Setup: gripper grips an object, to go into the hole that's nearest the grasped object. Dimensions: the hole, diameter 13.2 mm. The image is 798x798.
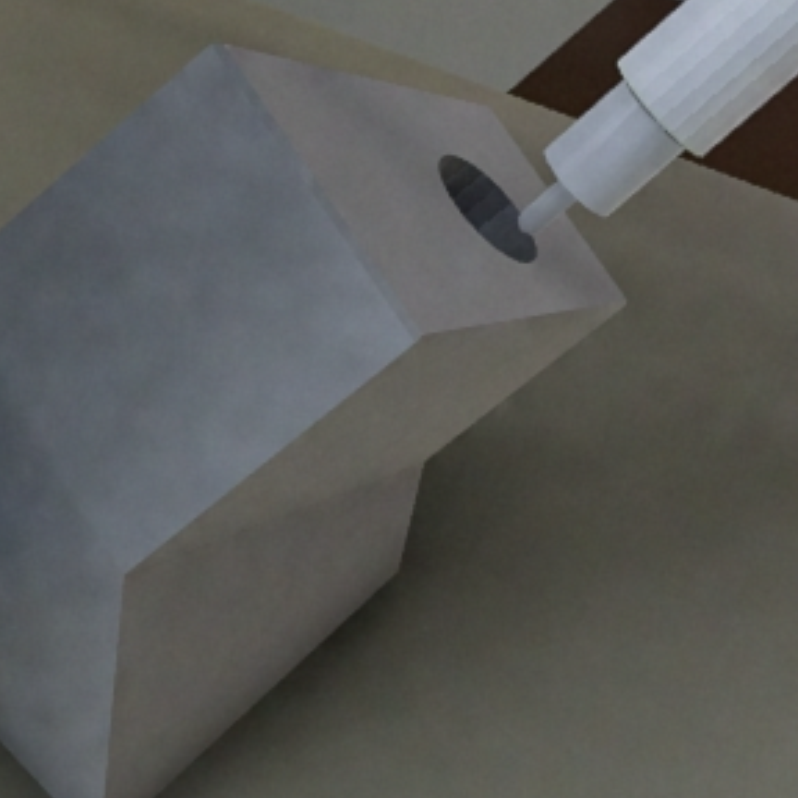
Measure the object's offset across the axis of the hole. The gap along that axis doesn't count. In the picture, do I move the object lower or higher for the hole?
Move it higher in the picture.

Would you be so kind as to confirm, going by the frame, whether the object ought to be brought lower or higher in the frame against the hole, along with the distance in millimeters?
Higher, 4 mm

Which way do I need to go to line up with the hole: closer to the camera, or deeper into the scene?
Deeper into the scene.

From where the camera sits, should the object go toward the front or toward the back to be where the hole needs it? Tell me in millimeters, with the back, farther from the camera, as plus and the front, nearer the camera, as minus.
+2 mm

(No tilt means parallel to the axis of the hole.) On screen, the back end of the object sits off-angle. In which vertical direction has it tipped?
Up

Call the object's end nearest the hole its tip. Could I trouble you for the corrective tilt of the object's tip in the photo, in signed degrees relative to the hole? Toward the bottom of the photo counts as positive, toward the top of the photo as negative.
-2°
